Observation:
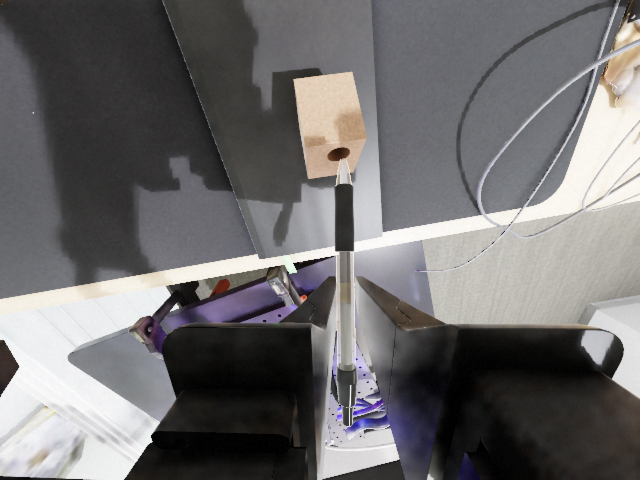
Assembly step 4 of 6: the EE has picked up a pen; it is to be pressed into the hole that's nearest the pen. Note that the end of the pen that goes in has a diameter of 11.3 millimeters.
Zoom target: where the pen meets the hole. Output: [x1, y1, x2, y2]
[280, 120, 390, 230]
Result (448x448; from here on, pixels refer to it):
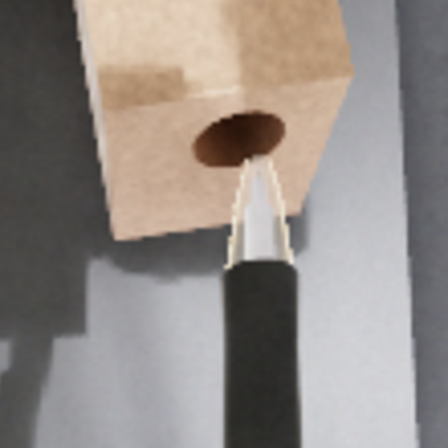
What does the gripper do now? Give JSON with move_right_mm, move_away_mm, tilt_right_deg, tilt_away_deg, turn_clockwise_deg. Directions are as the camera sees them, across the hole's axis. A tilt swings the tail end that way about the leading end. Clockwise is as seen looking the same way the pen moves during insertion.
{"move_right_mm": -2.1, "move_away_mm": -4.2, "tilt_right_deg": 10, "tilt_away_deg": 1, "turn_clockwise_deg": 0}
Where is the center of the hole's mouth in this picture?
[238, 141]
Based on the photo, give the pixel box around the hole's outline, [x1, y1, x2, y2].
[192, 111, 286, 168]
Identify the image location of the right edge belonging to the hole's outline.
[285, 128]
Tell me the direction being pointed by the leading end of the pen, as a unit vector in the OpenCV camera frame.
[0.00, -0.99, 0.12]
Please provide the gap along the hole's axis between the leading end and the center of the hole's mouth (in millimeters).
1
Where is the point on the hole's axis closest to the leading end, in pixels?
[240, 150]
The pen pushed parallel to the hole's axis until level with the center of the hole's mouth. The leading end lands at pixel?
[256, 152]
